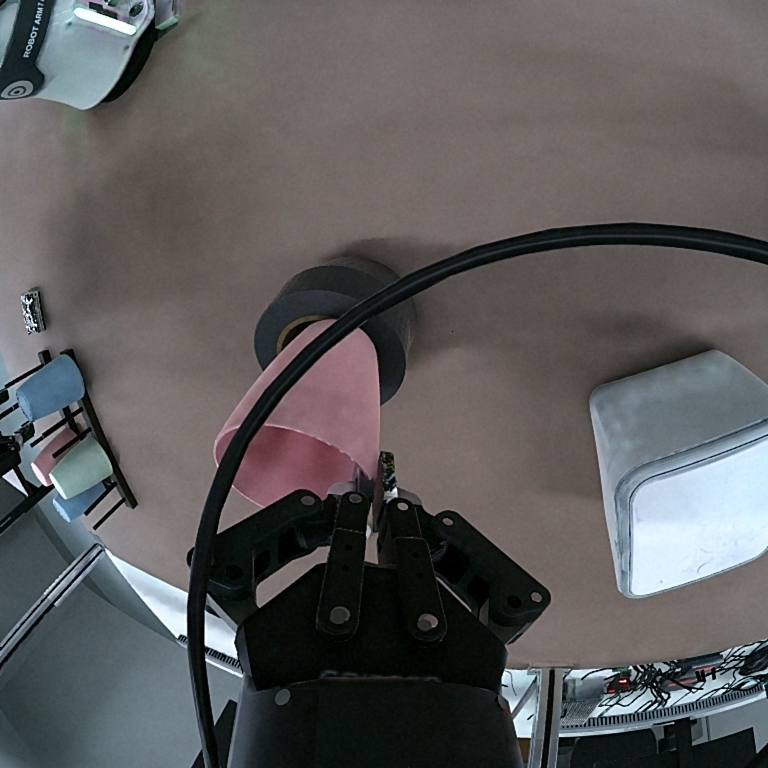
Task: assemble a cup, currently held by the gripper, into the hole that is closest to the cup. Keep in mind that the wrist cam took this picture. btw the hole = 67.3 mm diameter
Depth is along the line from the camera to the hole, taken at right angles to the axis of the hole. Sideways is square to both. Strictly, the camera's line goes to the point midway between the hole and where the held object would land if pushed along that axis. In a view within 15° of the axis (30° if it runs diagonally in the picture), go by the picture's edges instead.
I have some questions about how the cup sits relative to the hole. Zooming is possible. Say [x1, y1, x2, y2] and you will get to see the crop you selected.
[140, 190, 490, 540]
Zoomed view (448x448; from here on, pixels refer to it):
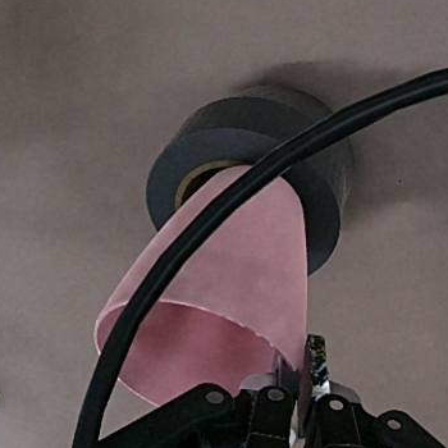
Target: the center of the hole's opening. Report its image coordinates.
(238, 218)
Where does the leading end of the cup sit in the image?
(252, 207)
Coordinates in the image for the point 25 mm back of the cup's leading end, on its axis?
(241, 237)
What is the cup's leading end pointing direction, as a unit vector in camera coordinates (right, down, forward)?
[0.13, -0.65, 0.75]
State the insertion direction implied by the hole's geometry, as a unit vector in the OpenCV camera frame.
[0.13, -0.67, 0.73]
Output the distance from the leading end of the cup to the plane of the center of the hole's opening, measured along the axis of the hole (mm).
4
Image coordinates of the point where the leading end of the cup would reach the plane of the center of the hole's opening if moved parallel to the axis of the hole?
(254, 202)
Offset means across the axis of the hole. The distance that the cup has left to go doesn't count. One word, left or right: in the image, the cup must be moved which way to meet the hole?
left
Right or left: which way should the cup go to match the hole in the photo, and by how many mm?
Left, 5 mm
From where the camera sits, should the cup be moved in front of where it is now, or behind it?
behind
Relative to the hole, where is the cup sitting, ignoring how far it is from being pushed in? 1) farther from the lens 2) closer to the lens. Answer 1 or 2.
2
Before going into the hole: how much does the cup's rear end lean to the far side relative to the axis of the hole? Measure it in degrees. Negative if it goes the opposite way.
-1
